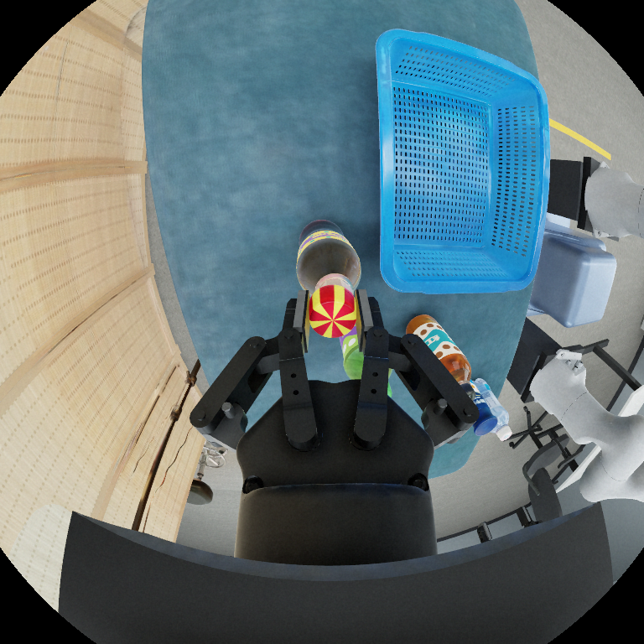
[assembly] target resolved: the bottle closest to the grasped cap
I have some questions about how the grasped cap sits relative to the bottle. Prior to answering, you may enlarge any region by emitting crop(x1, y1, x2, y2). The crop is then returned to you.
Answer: crop(280, 250, 380, 350)
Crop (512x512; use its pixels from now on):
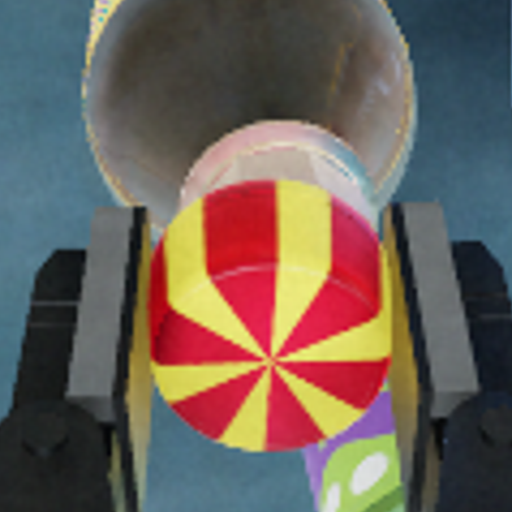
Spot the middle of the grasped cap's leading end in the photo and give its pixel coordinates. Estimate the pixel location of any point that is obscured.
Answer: (269, 284)
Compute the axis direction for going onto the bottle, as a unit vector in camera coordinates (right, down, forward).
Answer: [-0.05, -0.48, 0.88]
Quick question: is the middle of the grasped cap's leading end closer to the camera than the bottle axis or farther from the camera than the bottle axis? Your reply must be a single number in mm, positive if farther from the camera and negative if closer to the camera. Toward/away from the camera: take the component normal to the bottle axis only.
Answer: -3
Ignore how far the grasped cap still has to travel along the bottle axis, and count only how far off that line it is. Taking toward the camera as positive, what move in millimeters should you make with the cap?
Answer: -3 mm
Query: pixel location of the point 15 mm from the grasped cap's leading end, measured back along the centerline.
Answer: (270, 348)
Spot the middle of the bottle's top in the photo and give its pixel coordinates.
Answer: (291, 270)
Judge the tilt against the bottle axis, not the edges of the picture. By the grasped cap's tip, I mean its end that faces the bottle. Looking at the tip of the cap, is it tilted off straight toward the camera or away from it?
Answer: Toward
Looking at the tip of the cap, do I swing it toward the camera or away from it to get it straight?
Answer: Away
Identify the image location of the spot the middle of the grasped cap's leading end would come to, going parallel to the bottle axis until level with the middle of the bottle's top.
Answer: (263, 256)
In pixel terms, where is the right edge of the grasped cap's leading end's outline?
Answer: (388, 264)
